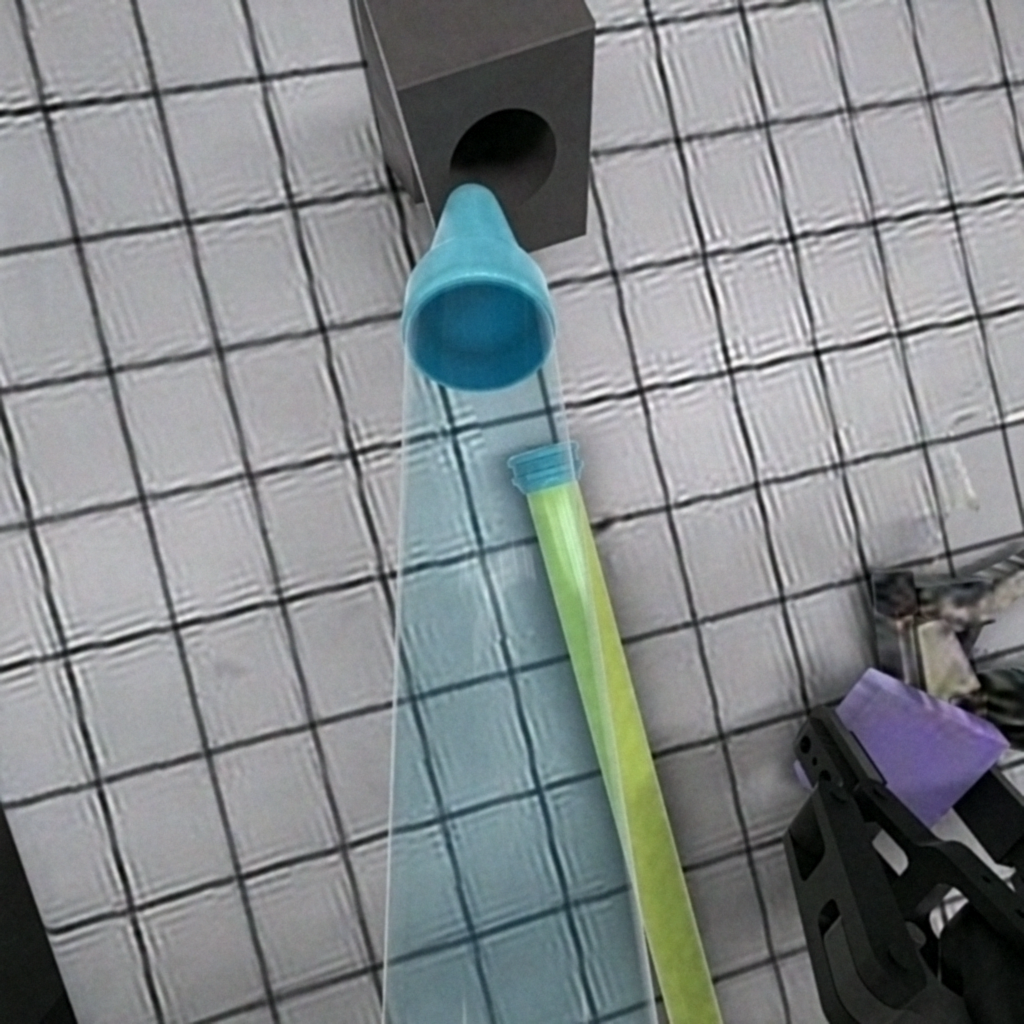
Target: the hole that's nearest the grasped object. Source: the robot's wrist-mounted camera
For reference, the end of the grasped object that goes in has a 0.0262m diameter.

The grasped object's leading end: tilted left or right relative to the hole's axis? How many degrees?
Right, 9°
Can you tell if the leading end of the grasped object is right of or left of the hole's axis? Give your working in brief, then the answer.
Leading end at (472, 207), hole at (503, 165)
Gap along the axis ≈ 8.6 mm
Pushed straight in, it lands at (462, 181)
Its miss has a component of 44.0 px left
Scale that way ≈ 4.12 px/mm
Offset = 44.0 / 4.12 = 10.7 mm
So: Left
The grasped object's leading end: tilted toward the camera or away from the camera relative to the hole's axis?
Away
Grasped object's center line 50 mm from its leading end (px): (480, 357)
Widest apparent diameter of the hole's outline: 116 px
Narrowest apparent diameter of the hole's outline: 93 px
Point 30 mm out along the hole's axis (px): (540, 259)
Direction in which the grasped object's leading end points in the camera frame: [-0.07, -0.87, 0.49]
